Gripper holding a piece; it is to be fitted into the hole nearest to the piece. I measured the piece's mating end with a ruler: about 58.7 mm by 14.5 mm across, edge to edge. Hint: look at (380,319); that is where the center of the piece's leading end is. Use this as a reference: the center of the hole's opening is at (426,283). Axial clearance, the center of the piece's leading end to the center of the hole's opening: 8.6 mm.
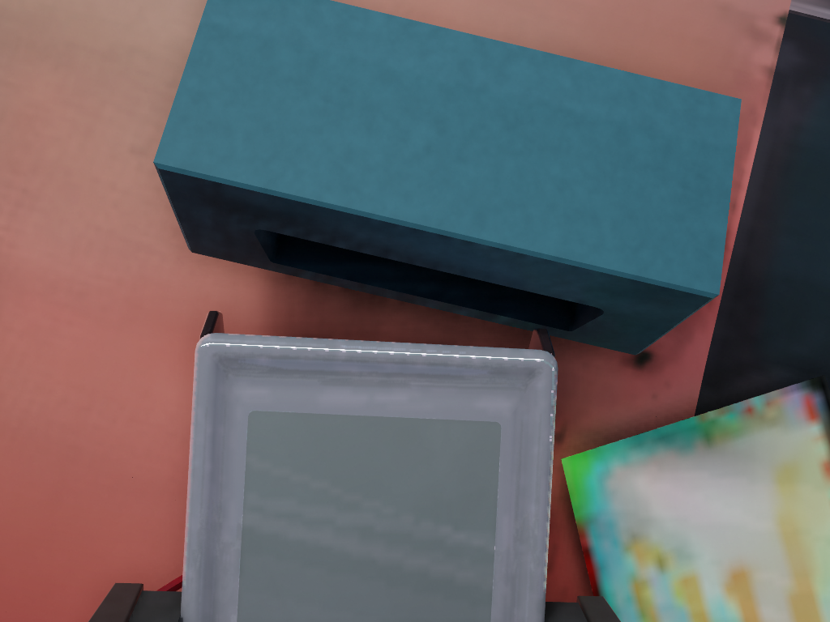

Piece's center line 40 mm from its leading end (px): (367,558)
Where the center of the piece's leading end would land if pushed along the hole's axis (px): (391,272)
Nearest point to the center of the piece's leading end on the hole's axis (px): (415,330)

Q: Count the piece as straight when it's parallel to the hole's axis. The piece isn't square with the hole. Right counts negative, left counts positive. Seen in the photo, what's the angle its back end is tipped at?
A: -10°

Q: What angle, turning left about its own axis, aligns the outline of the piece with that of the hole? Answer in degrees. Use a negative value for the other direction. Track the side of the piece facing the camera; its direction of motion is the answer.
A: 1

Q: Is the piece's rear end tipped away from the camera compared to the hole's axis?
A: Yes

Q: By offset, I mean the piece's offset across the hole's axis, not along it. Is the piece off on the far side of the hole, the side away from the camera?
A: No

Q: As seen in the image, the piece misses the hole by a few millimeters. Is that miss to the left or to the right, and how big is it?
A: To the left, 6.2 mm

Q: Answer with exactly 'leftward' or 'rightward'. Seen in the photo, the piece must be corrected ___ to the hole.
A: rightward
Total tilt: 20 degrees
